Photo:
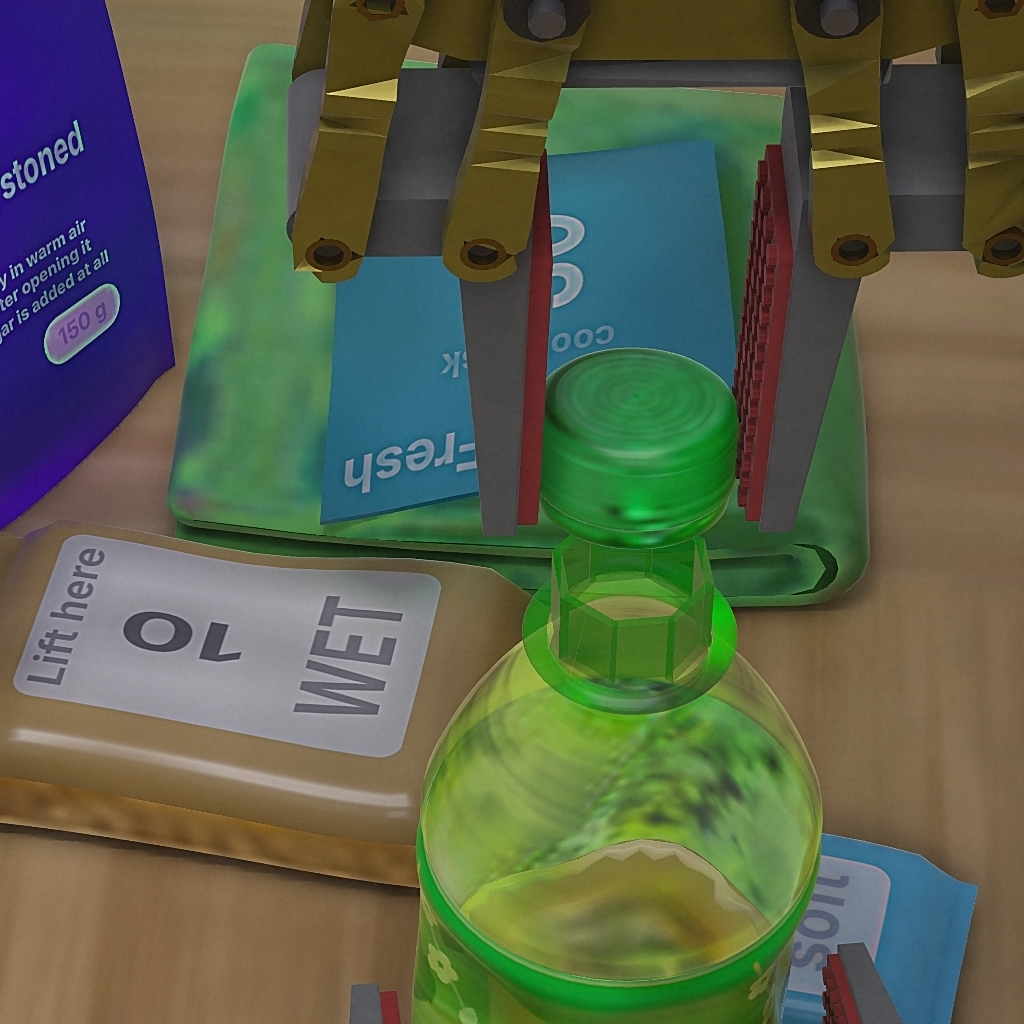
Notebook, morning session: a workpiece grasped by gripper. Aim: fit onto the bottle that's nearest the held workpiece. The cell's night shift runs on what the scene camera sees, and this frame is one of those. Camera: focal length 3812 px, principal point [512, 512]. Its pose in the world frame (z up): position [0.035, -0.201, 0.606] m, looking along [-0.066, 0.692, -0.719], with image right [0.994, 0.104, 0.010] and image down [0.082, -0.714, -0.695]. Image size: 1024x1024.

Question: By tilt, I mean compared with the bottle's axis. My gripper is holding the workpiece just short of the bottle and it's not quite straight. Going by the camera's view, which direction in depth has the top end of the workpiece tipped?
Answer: Away from the camera
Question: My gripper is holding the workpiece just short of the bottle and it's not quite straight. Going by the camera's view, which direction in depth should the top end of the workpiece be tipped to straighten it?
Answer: Toward the camera
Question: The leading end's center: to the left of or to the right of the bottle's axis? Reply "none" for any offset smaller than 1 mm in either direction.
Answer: none
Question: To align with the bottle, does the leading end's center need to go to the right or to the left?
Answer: right
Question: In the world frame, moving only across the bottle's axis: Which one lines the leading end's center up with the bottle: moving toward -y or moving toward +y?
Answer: -y
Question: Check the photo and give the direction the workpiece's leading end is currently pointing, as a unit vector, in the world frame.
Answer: [0.01, -0.18, -0.98]
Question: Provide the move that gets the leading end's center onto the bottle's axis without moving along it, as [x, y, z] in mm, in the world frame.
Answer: [0.7, -2.1, 0.0]
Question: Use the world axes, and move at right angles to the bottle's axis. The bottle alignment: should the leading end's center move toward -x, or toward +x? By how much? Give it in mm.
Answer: 0.7 mm +x
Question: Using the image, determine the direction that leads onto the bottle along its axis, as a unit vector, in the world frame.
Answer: [0.00, 0.00, -1.00]
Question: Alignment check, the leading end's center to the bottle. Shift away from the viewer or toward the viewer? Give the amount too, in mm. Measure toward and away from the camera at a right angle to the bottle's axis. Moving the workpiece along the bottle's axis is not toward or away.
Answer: 2.2 mm toward
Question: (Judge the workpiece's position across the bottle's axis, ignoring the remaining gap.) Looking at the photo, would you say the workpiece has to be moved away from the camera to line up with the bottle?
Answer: No
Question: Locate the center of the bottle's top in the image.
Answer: [632, 568]
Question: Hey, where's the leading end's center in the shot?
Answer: [632, 493]
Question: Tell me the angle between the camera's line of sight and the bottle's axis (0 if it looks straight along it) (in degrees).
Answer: 43
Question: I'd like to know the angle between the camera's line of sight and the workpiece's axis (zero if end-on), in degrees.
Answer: 55
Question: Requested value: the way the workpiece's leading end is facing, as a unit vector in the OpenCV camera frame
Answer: [-0.01, 0.81, 0.58]
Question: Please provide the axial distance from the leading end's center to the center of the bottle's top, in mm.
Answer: 13.4
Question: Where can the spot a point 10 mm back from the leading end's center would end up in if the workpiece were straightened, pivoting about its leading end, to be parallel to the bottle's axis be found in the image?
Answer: [634, 445]
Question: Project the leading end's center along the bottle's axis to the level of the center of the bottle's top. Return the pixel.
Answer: [629, 557]
